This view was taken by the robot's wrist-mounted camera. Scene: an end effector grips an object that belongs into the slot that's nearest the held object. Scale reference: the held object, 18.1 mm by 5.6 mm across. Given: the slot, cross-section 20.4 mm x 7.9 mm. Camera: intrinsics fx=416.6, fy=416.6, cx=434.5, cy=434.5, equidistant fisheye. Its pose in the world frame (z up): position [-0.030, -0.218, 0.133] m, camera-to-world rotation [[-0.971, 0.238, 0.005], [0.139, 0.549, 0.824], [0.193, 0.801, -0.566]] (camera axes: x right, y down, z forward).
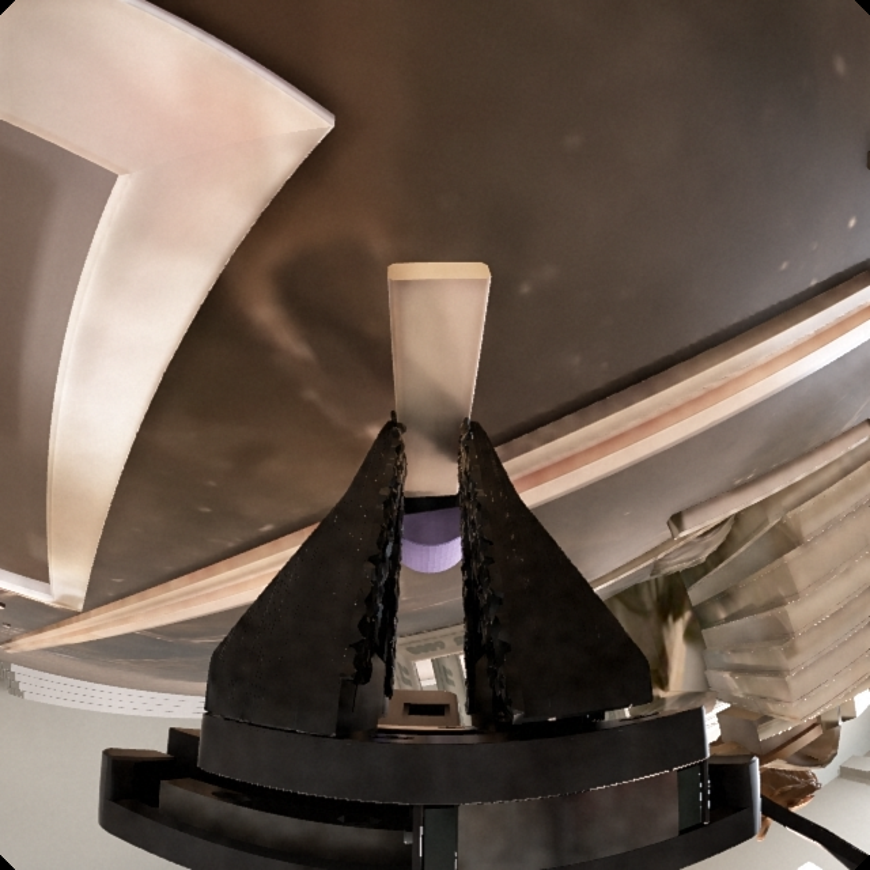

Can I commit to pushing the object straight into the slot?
No. Twist the object 6° counterclockwise, as seen from its back end. Then guide it straight in.
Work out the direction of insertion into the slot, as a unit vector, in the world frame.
[0.17, 0.99, 0.00]
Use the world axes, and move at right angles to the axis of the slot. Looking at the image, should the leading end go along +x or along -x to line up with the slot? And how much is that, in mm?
0 mm
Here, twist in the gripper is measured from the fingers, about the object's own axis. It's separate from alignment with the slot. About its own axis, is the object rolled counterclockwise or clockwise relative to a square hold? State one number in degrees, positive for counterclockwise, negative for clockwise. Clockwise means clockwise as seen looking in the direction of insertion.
5
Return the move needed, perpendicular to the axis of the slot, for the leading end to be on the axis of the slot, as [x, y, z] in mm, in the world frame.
[-0.3, 0.0, 0.3]
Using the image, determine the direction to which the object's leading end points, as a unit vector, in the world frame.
[0.17, 0.99, 0.00]
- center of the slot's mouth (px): (430, 500)
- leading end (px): (430, 488)
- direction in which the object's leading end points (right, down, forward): [-0.03, 0.58, 0.82]
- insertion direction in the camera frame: [-0.03, 0.58, 0.81]
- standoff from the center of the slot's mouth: 8 mm
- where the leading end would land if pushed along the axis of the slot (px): (429, 499)
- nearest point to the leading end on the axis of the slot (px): (431, 489)
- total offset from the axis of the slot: 0 mm
